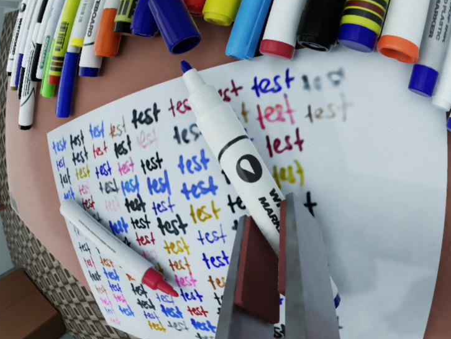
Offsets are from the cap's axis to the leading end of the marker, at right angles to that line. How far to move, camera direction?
8.5 mm away from the camera.

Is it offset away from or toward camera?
Toward

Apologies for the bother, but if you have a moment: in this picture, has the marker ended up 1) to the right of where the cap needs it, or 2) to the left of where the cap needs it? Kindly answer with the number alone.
2

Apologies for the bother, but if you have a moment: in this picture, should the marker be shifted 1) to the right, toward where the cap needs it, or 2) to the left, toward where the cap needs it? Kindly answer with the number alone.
1

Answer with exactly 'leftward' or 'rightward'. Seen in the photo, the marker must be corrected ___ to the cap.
rightward

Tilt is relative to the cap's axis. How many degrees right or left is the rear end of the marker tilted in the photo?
4° right.
